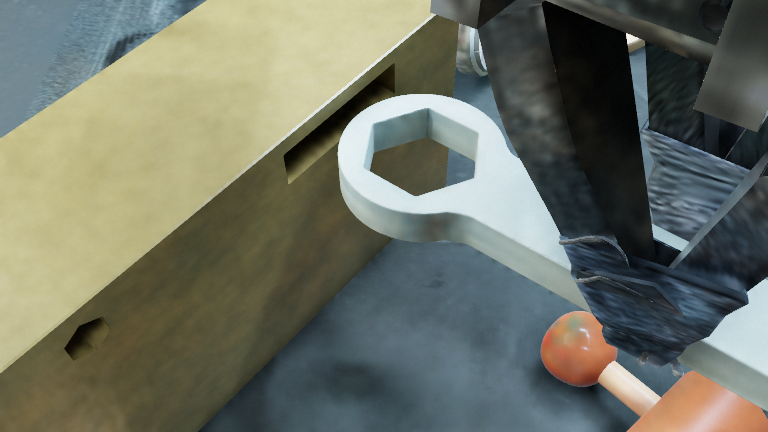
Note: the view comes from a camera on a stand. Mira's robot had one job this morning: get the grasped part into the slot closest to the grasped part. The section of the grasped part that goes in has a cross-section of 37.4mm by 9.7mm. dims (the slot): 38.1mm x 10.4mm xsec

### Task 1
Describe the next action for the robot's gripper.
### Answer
Swing the grasped part's rear end 5° toward the bottom of the picture, pivoting on its leading end. Twist it 4° counterclockwise, as seen from its rear end. Move the grasped part 0.5 mm to the near side. Then guide it straight in.
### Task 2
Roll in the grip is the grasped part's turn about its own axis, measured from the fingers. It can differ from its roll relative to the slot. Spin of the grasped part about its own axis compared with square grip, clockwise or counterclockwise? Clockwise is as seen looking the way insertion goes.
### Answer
Counterclockwise
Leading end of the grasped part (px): (356, 130)
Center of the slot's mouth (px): (342, 122)
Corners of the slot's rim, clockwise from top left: (283, 155), (394, 62), (394, 93), (288, 184)
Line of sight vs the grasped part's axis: 62°
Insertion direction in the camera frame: [-0.76, -0.52, 0.39]
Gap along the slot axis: 4.0 mm
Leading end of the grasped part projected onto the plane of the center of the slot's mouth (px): (343, 122)
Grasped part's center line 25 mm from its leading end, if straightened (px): (441, 184)
